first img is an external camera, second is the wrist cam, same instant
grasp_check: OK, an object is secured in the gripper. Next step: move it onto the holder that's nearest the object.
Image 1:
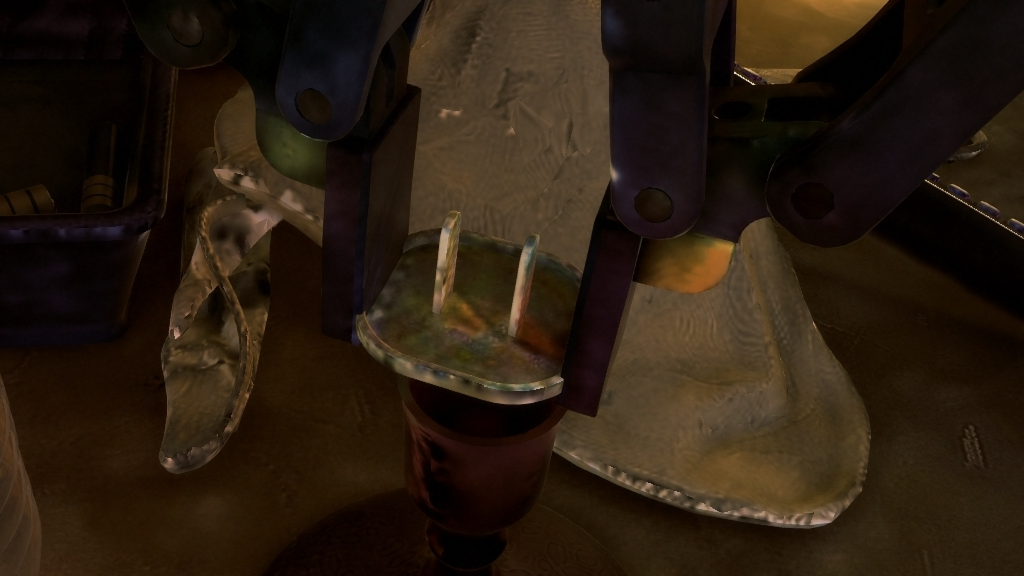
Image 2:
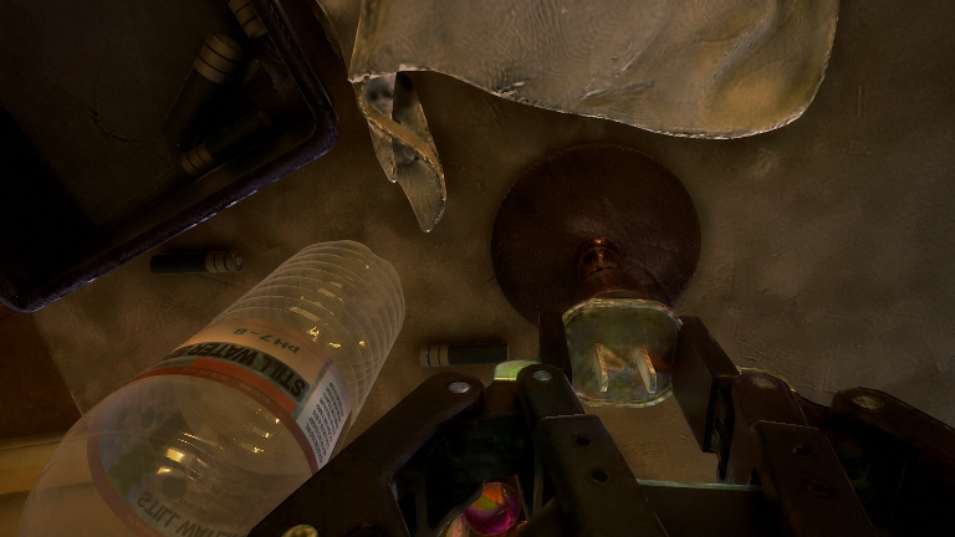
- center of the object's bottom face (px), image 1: (478, 318)
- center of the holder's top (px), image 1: (485, 379)
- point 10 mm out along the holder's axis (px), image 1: (490, 336)
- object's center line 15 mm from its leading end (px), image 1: (488, 247)
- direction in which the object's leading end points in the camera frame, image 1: [-0.12, 0.74, 0.66]
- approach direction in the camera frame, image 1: [-0.10, 0.75, 0.65]
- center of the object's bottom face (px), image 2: (617, 351)
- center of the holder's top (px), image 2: (620, 334)
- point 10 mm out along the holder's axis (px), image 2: (624, 349)
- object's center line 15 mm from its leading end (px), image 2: (626, 377)
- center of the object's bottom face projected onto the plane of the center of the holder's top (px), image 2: (612, 332)
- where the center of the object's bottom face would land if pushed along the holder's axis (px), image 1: (472, 372)
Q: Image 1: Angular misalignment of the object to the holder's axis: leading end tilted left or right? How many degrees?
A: left, 1 degree
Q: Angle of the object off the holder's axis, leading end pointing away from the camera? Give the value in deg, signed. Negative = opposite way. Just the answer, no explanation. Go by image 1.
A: 1
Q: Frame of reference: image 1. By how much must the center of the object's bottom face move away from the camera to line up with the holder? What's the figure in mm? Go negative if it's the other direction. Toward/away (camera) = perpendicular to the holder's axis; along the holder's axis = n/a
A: -1
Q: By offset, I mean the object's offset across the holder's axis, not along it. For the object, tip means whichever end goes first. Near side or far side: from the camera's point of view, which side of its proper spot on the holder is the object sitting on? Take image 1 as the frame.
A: Far side
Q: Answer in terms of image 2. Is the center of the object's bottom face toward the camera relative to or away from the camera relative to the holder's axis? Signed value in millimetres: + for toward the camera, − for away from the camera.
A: 1
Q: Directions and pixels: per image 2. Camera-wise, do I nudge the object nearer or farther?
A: farther
